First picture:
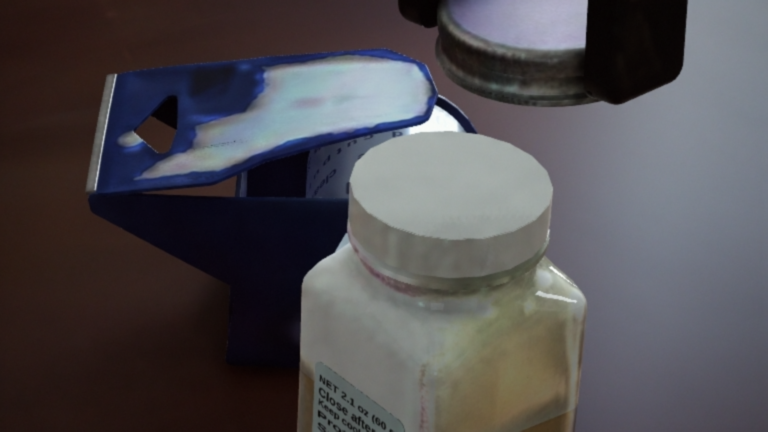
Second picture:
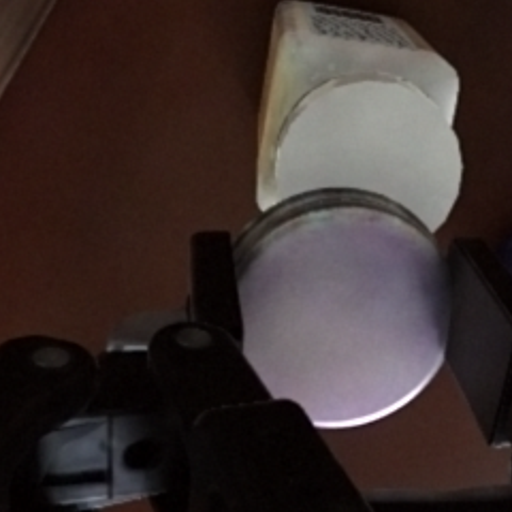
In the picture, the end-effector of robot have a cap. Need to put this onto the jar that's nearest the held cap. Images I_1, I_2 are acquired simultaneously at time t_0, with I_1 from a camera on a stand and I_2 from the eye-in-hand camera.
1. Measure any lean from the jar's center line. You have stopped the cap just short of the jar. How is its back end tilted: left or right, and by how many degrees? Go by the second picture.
Right, 6°
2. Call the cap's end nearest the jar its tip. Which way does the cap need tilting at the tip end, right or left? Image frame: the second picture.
Right
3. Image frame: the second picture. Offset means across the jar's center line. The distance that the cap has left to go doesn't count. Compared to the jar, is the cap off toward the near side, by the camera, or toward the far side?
Toward the far side, 13.6 mm.
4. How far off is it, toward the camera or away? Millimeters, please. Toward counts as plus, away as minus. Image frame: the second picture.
-13.6 mm
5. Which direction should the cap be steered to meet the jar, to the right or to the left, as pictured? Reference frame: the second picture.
It should be steered to the right.
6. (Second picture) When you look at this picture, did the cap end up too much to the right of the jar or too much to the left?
left
